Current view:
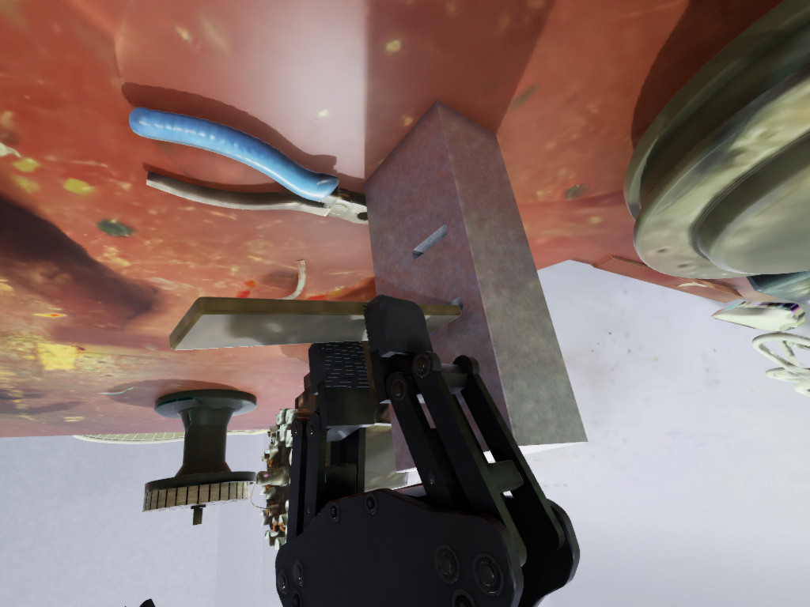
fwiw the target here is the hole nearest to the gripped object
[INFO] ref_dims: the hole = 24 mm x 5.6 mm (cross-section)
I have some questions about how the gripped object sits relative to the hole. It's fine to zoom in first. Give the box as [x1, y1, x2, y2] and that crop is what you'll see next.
[180, 130, 480, 430]
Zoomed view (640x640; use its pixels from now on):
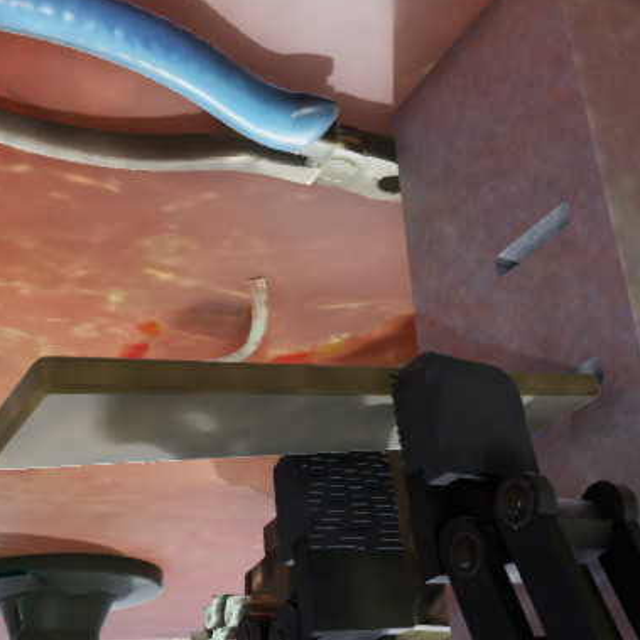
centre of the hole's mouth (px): x=558, y=392
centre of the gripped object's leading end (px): x=556, y=409
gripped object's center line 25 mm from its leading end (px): x=461, y=410
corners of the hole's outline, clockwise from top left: x=517, y=402, x=598, y=353, x=604, y=380, x=522, y=428
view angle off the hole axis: 49°
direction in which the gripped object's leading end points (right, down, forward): [0.70, 0.02, 0.71]
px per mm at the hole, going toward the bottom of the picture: 5.2
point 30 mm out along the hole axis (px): x=430, y=367
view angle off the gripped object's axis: 40°
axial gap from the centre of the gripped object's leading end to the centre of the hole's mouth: 3.2 mm
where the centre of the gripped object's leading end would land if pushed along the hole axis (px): x=568, y=411
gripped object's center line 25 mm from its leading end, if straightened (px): x=447, y=390
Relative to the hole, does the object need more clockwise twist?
Yes.
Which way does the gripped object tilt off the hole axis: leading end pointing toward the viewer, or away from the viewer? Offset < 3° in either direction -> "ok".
away
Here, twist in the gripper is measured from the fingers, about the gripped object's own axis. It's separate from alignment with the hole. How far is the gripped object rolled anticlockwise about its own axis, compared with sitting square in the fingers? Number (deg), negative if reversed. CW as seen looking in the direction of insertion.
1
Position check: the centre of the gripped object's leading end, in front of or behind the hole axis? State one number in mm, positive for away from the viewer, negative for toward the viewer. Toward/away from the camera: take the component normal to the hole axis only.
-3.8
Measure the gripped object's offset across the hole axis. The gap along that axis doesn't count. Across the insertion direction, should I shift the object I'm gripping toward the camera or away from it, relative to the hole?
I should shift it away from the camera.
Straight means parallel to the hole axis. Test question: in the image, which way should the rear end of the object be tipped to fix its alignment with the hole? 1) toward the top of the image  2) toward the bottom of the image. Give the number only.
1
